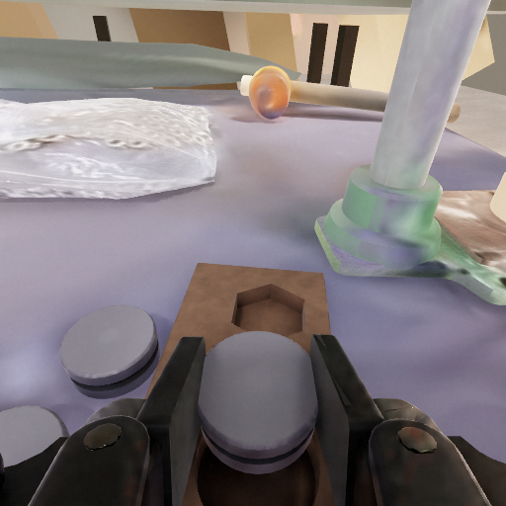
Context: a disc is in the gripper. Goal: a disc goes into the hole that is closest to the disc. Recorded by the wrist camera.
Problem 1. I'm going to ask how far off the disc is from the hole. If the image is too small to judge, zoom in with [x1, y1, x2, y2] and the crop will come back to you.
[90, 216, 380, 506]
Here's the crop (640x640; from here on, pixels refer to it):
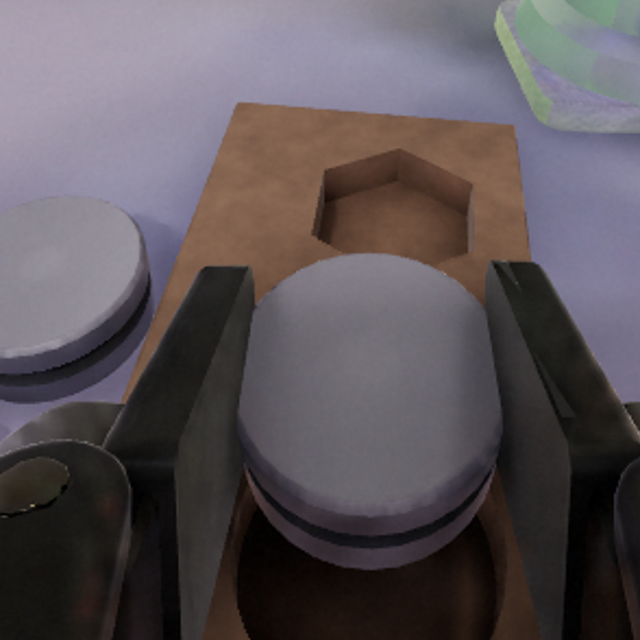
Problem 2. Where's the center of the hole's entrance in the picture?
(369, 538)
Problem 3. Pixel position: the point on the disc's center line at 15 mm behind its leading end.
(369, 363)
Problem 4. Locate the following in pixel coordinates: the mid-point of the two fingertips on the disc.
(369, 336)
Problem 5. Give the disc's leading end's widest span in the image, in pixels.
254 px
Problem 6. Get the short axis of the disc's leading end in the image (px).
250 px
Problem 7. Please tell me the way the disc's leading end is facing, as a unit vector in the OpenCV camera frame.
[0.01, 0.81, 0.59]
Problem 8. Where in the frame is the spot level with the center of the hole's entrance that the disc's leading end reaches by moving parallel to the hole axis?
(367, 455)
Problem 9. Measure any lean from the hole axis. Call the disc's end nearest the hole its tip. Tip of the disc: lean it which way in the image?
Left
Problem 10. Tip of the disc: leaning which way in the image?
Right
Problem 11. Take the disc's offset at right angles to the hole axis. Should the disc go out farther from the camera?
No
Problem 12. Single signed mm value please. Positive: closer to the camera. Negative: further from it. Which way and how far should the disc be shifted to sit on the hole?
10.4
